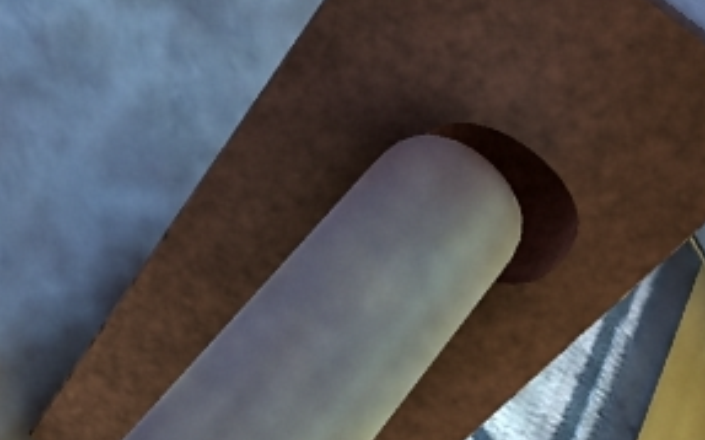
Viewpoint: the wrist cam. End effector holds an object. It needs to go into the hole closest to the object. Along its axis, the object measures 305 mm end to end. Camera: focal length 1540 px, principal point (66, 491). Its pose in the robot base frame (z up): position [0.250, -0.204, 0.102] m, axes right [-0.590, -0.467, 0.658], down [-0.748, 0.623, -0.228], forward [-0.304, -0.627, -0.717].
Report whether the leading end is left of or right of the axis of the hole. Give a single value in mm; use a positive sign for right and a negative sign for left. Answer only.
-2.0
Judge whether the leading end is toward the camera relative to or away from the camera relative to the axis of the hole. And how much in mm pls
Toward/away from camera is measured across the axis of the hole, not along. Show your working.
Leading end at (466, 181), hole at (486, 205)
Gap along the axis ≈ 1.4 mm
Pushed straight in, it lands at (472, 171)
Its miss has a component of 23.8 px toward the camera
Scale that way ≈ 12.54 px/mm
Offset = 23.8 / 12.54 = 1.9 mm
So: Toward, 1.9 mm
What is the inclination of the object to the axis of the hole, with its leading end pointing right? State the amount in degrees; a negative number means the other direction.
6
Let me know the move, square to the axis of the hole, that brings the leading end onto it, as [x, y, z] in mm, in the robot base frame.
[-2.7, 0.0, -0.5]
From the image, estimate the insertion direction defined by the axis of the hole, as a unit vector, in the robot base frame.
[0.00, -1.00, 0.00]
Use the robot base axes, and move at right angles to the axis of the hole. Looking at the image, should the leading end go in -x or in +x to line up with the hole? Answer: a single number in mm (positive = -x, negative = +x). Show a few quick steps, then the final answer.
Move right ≈ 2.0 mm, along [-0.84, 0.00, 0.54]
Move away from the camera ≈ 1.9 mm, along [-0.54, 0.00, -0.84]
x: 2.0 × -0.84 + 1.9 × -0.54 = -2.7 mm
So: 2.7
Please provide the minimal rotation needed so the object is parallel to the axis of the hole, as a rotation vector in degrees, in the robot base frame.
[9, 0, 1]
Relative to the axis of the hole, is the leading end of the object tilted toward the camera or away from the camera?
Toward
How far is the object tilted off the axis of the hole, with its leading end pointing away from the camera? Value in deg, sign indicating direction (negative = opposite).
-8
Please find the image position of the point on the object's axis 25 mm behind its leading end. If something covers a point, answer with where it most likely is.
(281, 406)
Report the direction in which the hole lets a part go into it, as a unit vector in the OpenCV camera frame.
[0.47, -0.62, 0.63]
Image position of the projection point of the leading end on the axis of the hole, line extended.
(480, 216)
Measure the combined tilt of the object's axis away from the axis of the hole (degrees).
9°
